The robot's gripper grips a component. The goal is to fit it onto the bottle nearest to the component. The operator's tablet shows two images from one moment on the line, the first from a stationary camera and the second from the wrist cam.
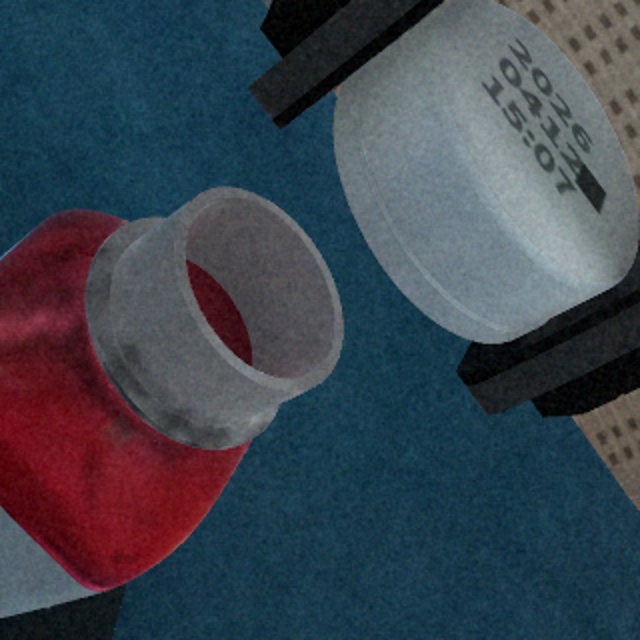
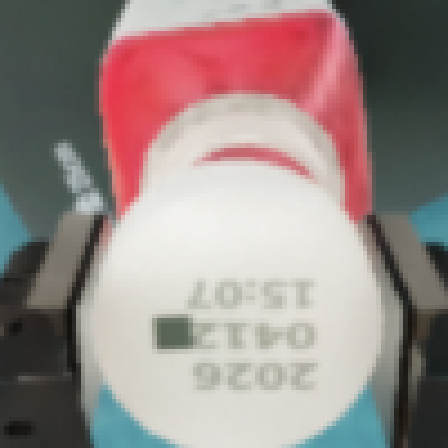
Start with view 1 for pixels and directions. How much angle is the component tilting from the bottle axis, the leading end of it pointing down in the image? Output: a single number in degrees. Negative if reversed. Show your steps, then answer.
Leading end at [447, 195]
10 mm back along its center line: [507, 158]
If it were straight, that would be at [508, 155]
The difference has a component of 1.5 px down in the image
At about 8.13 px/mm, that's 1.5 / 8.13 = 0.2 mm
Its rear end leans asin(0.2 / 10) = 1° that way, so its leading end points up in the image
So: -1
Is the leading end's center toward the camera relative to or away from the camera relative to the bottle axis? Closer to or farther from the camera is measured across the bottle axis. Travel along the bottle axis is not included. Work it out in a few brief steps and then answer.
View 1: leading end at [447, 195], bottle at [265, 284]
View 2: leading end at [235, 290], bottle at [245, 223]
Let g be the gap along the axis, d the offset away from view 1's camera, and s the offset downward in view 1
s ≈ 3.0 mm
In view 1 it looks 25.5 mm out along the axis: 0.79 g + 0.62 d - 0.01 s = 25.5
In view 2 it looks 9.8 mm out along the axis: 0.37 g + 0.9 d - 0.23 s = 9.8
Solving: g = 34.2 mm, d = -2.4 mm
So: toward
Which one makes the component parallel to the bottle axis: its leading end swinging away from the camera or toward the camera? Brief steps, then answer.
If it were straight, the component would be seen about 64° from end-on
It's seen about 58° from end-on
Its rear end leans 64 - 58 = 6° toward the camera, so its leading end points away from the camera
So: toward
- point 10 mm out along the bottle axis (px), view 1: [312, 255]
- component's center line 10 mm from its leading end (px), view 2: [236, 314]
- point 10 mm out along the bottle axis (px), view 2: [247, 245]
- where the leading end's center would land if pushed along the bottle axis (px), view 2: [231, 208]
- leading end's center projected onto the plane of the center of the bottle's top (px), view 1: [266, 307]
